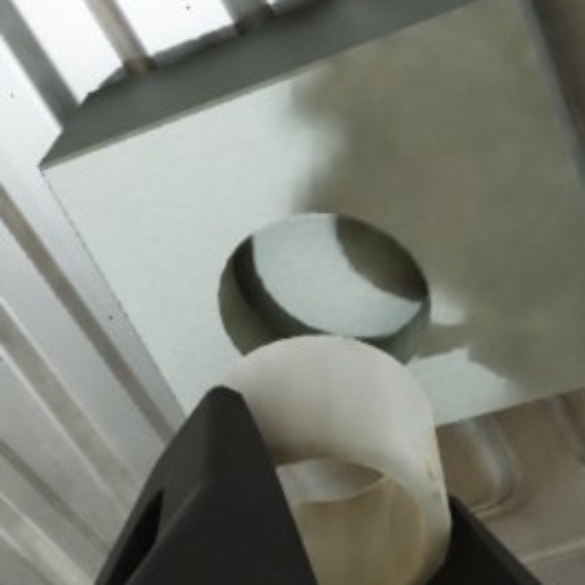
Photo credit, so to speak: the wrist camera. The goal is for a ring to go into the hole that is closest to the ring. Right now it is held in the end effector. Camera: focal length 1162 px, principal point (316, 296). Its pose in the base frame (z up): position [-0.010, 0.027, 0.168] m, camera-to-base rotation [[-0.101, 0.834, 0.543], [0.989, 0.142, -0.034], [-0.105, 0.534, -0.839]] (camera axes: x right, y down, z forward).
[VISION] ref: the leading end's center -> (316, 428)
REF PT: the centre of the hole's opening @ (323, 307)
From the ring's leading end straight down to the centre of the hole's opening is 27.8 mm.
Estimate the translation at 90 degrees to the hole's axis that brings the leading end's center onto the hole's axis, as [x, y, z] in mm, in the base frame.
[0.1, -1.8, 0.0]
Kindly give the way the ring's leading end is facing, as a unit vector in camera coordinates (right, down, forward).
[-0.03, -0.54, 0.84]
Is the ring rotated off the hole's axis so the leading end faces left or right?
left
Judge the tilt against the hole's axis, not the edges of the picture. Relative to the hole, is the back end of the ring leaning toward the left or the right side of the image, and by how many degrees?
Toward the right side, 7.7 degrees
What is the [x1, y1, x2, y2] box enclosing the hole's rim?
[218, 213, 430, 392]
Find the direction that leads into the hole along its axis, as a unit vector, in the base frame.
[0.00, 0.00, -1.00]
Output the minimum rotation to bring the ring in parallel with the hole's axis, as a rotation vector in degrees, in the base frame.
[8, 1, 0]
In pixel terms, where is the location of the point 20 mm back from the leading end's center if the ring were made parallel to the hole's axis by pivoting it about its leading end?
(297, 540)
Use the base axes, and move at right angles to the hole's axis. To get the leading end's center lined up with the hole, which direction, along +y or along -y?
-y
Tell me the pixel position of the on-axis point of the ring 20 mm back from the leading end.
(321, 541)
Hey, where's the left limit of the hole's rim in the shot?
(218, 288)
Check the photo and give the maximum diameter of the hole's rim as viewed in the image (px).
214 px
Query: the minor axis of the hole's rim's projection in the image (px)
178 px
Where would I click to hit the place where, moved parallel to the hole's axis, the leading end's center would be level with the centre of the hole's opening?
(336, 308)
